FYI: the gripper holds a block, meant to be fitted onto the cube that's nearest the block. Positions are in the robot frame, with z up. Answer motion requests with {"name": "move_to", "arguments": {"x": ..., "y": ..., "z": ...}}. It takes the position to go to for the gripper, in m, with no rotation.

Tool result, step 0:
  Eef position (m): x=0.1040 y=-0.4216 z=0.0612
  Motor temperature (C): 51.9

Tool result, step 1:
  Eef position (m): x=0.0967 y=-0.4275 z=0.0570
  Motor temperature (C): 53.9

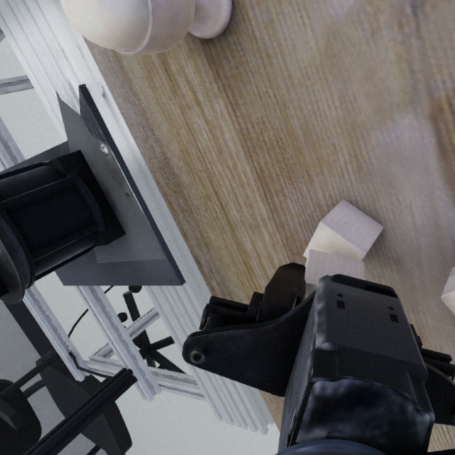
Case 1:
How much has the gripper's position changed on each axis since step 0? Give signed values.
x=-0.0073 y=-0.0059 z=-0.0042
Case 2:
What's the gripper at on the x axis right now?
0.0967 m
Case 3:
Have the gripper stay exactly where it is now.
{"name": "move_to", "arguments": {"x": 0.0967, "y": -0.4275, "z": 0.0570}}
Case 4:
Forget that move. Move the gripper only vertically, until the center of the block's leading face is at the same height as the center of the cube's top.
{"name": "move_to", "arguments": {"x": 0.0967, "y": -0.4275, "z": 0.0422}}
